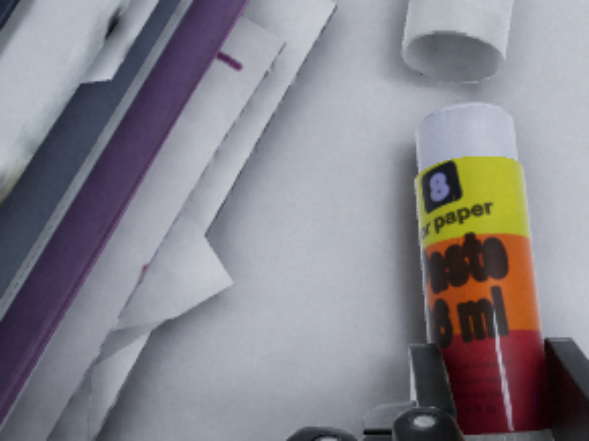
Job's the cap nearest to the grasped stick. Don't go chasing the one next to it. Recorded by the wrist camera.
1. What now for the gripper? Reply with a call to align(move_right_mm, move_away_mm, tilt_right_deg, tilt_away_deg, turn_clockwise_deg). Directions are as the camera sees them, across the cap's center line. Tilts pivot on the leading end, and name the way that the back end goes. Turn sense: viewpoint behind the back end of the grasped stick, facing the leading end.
align(-5.6, 0.0, -13, 1, 0)
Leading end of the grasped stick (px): (463, 121)
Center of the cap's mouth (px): (452, 59)
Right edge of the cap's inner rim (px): (500, 65)
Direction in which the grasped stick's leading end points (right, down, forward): [-0.06, -0.98, 0.20]
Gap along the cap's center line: 18.0 mm
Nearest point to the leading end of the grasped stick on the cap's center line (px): (443, 118)
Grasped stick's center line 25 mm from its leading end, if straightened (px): (450, 207)
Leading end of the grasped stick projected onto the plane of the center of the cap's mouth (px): (472, 61)
